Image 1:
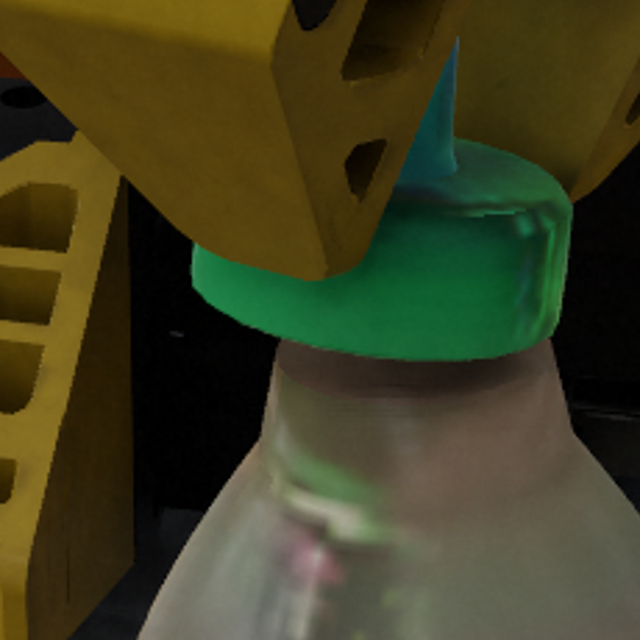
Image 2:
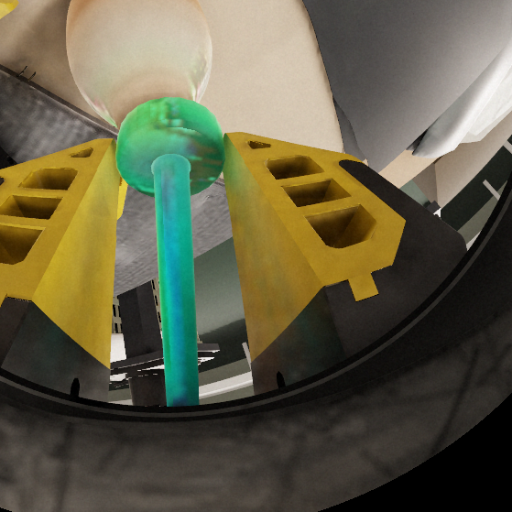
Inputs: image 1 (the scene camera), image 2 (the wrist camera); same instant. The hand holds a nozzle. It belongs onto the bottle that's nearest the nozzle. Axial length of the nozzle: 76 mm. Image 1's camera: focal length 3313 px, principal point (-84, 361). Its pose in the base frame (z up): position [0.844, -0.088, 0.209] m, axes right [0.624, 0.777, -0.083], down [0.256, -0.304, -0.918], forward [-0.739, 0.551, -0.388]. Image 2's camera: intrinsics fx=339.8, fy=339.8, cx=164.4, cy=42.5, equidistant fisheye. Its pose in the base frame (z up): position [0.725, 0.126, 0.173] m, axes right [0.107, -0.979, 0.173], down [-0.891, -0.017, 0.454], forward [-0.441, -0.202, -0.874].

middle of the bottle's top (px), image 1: (413, 349)
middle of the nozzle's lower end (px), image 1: (372, 304)
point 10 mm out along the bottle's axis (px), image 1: (410, 243)
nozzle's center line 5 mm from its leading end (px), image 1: (379, 249)
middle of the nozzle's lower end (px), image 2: (170, 138)
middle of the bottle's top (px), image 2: (157, 125)
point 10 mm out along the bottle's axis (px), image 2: (162, 147)
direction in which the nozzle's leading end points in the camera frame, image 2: [0.00, -0.40, 0.92]
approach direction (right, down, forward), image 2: [-0.17, -0.45, 0.87]
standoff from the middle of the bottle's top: 5 mm
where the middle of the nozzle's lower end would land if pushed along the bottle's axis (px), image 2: (167, 128)
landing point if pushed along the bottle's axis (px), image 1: (374, 356)

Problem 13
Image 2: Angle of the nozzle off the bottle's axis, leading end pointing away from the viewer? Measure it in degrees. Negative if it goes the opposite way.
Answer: +6

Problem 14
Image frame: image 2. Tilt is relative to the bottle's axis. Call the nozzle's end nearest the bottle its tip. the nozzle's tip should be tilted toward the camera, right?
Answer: yes

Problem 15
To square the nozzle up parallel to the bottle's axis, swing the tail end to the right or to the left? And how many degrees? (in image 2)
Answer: right, 9°

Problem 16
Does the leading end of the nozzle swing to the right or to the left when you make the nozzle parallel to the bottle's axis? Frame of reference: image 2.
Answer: left

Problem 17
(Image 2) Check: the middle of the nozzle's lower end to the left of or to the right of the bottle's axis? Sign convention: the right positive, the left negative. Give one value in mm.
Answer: +3

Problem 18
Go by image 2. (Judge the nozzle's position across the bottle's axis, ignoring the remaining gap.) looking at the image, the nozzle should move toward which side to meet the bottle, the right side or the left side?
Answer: the left side

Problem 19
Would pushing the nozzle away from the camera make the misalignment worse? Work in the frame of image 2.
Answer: Yes

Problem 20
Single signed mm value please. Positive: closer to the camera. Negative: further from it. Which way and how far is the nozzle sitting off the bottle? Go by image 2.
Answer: -2
